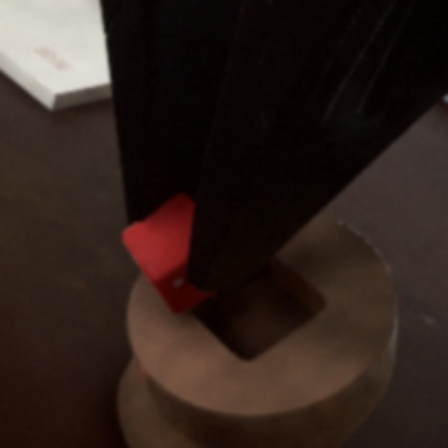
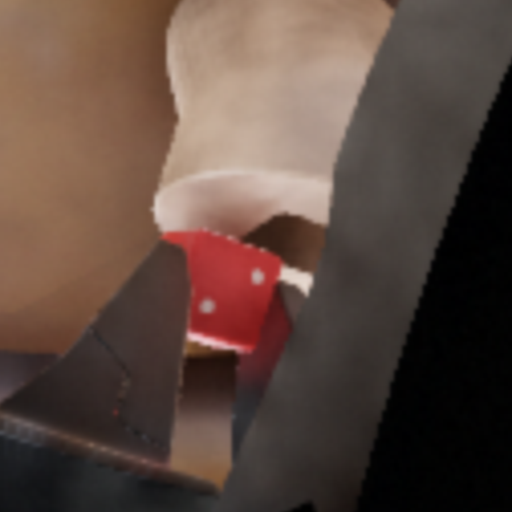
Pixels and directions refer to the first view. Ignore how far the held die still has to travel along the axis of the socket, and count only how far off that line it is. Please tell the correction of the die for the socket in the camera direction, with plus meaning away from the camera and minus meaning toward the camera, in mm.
-8.4 mm

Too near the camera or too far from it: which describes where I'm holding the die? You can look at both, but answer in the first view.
Too far from it.

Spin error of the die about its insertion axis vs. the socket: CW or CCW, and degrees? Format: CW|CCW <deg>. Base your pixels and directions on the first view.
CW 9.9

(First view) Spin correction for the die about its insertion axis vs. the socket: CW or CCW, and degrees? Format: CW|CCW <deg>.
CCW 9.9

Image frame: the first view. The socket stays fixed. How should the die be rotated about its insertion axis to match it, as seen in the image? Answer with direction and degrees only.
counterclockwise 9.9 degrees

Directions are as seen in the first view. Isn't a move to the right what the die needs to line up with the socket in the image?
Yes

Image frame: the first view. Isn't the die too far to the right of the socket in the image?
No

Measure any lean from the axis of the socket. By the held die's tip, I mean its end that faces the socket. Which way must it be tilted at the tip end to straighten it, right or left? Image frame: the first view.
left

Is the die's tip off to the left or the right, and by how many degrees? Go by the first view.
The right, 9.1°

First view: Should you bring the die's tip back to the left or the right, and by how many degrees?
The left, 9.1°

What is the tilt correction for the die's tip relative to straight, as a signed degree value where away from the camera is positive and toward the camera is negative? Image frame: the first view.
-6.4°

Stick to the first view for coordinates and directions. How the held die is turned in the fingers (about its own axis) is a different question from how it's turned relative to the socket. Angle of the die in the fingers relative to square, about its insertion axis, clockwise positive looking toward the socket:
+11.3°

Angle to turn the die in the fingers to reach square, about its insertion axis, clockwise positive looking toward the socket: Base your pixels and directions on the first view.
-11.3°

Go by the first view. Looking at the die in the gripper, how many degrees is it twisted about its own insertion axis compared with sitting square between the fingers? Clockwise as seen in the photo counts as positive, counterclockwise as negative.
11.3°
